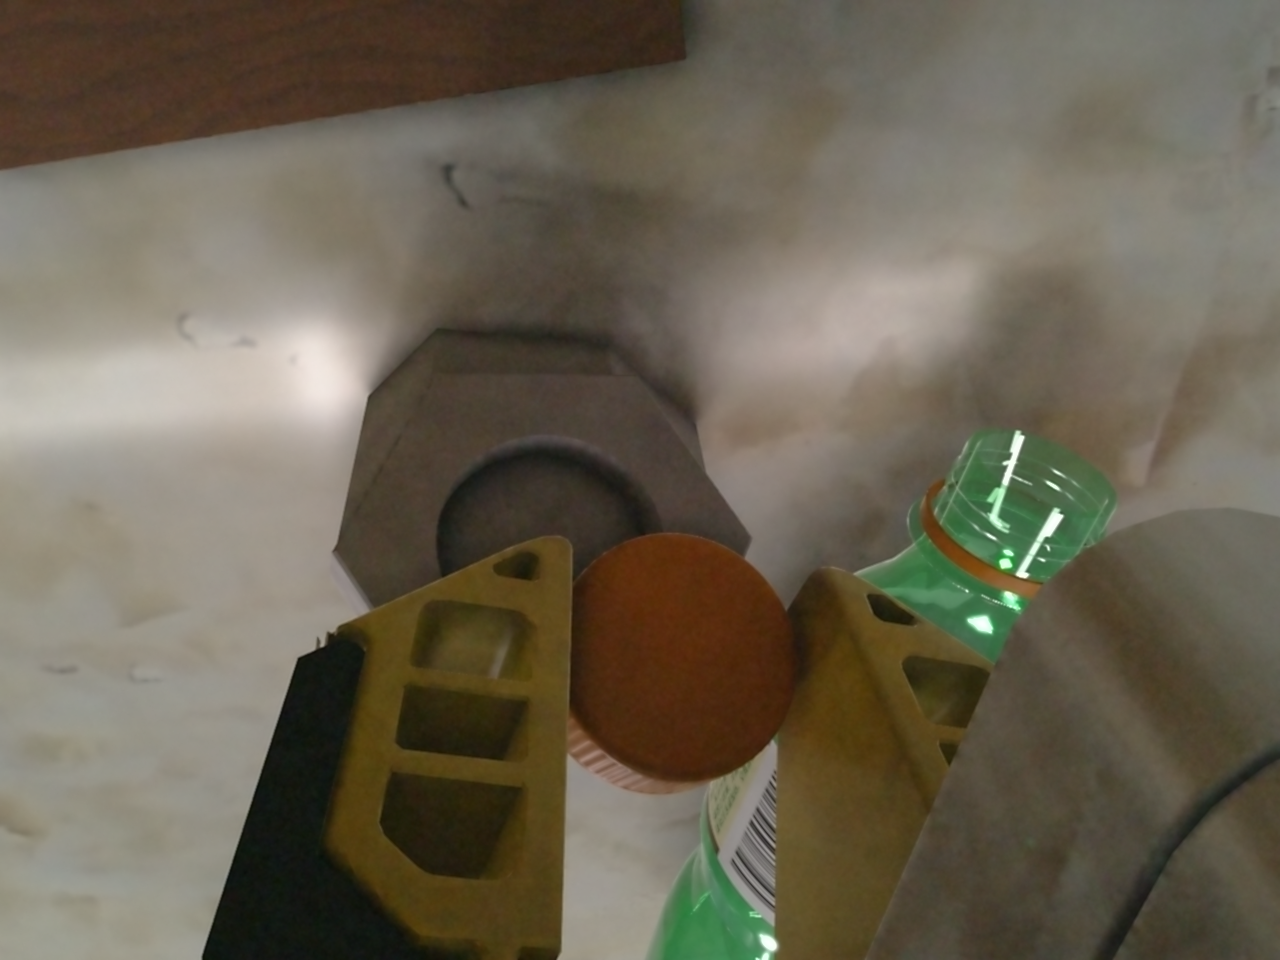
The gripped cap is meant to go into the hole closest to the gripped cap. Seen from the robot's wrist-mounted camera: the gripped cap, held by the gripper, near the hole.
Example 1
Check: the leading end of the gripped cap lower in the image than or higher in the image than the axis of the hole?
lower

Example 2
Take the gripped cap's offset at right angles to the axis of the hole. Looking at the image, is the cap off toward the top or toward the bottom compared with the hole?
It's off toward the bottom of the image.
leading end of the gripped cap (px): [654, 671]
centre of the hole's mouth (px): [553, 543]
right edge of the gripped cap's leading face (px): [767, 676]
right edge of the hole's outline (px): [665, 551]
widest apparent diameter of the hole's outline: 233 px
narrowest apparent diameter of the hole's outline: 219 px
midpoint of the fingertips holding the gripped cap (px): [675, 572]
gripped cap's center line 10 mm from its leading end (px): [675, 656]
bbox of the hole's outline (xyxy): [436, 434, 664, 659]
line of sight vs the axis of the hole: 19 degrees
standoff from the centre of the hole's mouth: 9.5 mm
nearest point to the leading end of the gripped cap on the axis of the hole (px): [567, 523]
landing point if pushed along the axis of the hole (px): [635, 683]
